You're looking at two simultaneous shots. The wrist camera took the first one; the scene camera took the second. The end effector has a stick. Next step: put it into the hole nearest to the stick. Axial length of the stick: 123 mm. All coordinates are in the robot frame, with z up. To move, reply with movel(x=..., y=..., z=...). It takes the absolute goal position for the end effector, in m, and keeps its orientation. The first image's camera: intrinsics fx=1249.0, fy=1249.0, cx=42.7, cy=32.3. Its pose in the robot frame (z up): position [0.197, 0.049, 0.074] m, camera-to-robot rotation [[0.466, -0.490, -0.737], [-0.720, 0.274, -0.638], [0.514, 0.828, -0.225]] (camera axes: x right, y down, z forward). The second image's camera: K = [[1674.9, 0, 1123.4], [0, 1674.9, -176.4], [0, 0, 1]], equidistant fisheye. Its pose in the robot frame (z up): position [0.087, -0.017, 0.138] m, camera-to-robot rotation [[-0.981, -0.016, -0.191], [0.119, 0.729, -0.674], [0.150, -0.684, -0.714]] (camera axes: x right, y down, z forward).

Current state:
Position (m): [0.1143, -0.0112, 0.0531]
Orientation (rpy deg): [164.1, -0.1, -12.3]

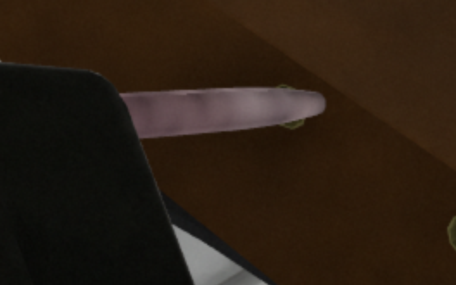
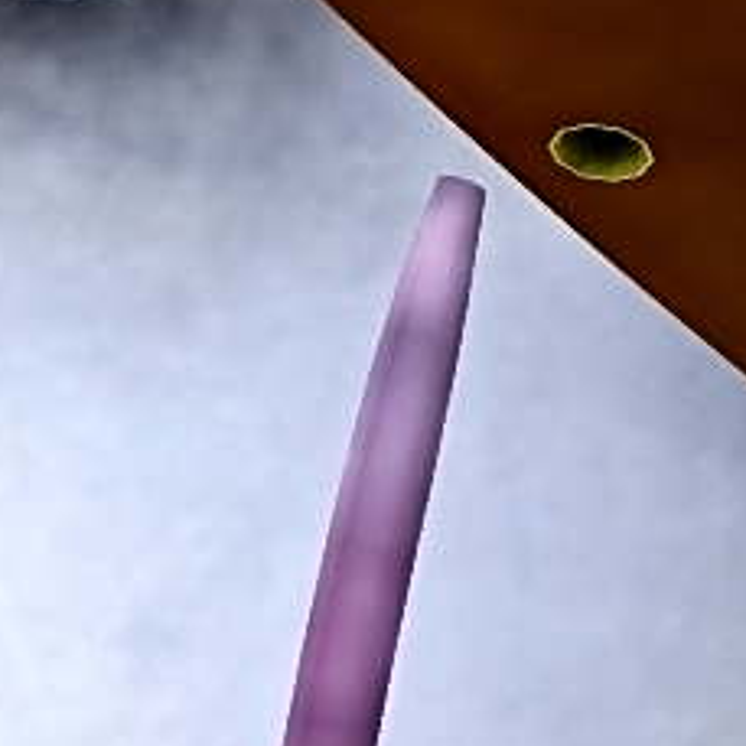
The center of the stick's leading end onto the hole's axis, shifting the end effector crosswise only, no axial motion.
movel(x=0.1077, y=-0.0109, z=0.0512)
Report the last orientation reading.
[164.1, -0.1, -12.3]
